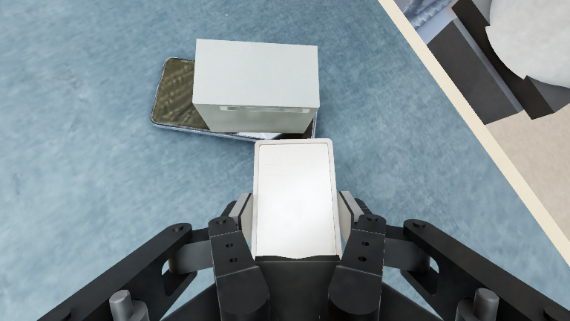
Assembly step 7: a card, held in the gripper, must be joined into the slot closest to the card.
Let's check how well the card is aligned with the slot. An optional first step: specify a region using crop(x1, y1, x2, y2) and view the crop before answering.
crop(170, 81, 410, 321)
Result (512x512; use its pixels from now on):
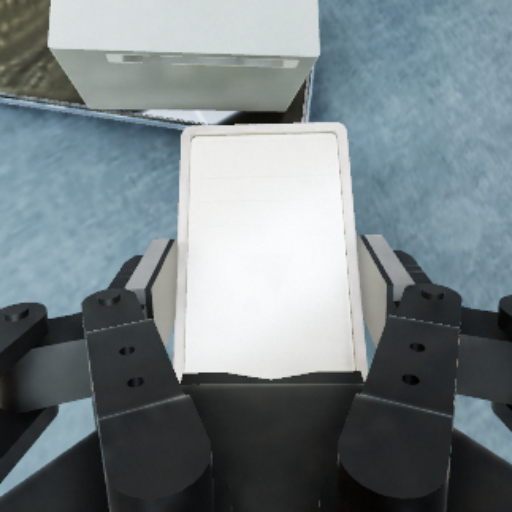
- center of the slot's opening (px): (204, 61)
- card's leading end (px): (263, 126)
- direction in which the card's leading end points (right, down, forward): [-0.01, -0.94, 0.34]
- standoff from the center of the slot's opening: 24.2 mm
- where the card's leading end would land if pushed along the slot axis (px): (262, 59)
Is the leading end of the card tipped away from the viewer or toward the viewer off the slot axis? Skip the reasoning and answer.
away
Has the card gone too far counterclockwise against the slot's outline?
Yes
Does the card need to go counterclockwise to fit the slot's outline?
No
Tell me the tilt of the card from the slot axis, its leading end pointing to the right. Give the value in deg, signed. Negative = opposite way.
0
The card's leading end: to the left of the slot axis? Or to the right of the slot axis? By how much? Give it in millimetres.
right, 20.4 mm
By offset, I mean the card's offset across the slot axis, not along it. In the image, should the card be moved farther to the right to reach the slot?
No
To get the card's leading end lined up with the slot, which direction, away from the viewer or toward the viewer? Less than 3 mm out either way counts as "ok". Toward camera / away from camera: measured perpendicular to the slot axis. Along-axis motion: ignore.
ok
